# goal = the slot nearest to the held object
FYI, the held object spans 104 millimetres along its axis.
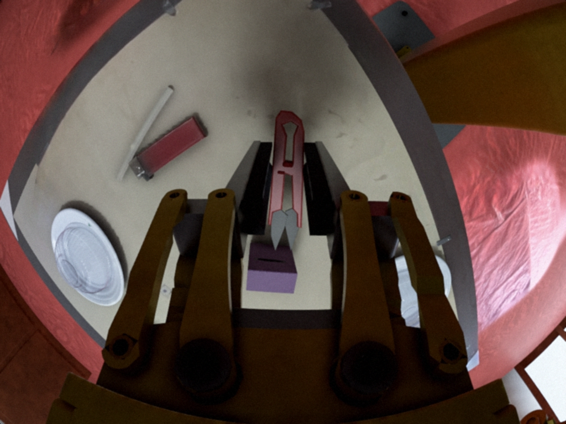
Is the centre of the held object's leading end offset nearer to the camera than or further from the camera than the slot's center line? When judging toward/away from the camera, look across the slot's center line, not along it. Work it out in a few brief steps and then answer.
Leading end at (283, 250), slot at (270, 260)
Gap along the axis ≈ 12.5 mm
Pushed straight in, it lands at (280, 264)
Its miss has a component of 2.1 px nearer to the camera
Scale that way ≈ 0.63 px/mm
Offset = 2.1 / 0.63 = 3.3 mm
Answer: nearer

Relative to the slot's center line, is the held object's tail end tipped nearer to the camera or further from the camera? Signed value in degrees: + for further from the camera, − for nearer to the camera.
-9

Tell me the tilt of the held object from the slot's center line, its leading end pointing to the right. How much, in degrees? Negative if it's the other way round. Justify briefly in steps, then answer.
Leading end at (283, 250)
50 mm back along its center line: (286, 191)
If it were straight, that would be at (292, 188)
The difference has a component of 5.4 px to the left
At about 1.44 px/mm, that's 5.4 / 1.44 = 3.8 mm
Its tail end leans asin(3.8 / 50) = 4° that way, so its leading end points to the right
Answer: 4
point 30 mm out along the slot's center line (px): (274, 226)
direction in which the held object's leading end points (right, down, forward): [-0.05, 0.89, 0.46]
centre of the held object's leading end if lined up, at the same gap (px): (271, 247)
